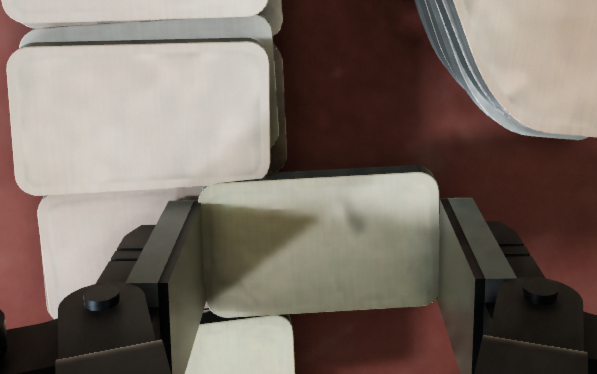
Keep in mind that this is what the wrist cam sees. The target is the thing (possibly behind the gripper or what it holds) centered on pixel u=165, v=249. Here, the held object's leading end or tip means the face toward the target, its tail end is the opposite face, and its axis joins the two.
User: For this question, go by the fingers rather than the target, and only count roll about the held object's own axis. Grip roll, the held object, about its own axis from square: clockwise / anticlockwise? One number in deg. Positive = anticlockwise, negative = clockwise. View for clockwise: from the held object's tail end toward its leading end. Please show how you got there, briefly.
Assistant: Across its leading end, its midline runs from [205, 242] to [436, 229]
Square in the fingers, that would run from [205, 237] to [436, 234]
So it's rolled about 3° anticlockwise
Final answer: 3
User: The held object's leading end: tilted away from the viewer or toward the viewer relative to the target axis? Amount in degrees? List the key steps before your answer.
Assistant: Leading end at [321, 236]
10 mm back along its center line: [321, 257]
If it were straight, that would be at [329, 258]
The difference has a component of 1.7 px toward the viewer
At about 4.77 px/mm, that's 1.7 / 4.77 = 0.4 mm
Its tail end leans asin(0.4 / 10) = 2° that way, so its leading end points away from the viewer
Final answer: Away, 2°
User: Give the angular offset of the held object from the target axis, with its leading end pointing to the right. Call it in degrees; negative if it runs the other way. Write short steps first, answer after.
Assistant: Leading end at [321, 236]
10 mm back along its center line: [321, 257]
If it were straight, that would be at [329, 258]
The difference has a component of 7.7 px to the left
At about 5.17 px/mm, that's 7.7 / 5.17 = 1.5 mm
Its tail end leans asin(1.5 / 10) = 9° that way, so its leading end points to the right
Final answer: 9
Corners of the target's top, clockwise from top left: [33, 194], [279, 170], [286, 299], [50, 329]
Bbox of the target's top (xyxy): [33, 170, 286, 329]
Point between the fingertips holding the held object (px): [321, 252]
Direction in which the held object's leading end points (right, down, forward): [-0.03, -0.17, 0.98]
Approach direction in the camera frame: [-0.18, -0.19, 0.96]
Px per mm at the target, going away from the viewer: 4.6
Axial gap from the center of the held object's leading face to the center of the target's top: 3.9 mm
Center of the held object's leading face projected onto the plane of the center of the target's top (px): [318, 228]
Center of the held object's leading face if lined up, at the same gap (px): [164, 257]
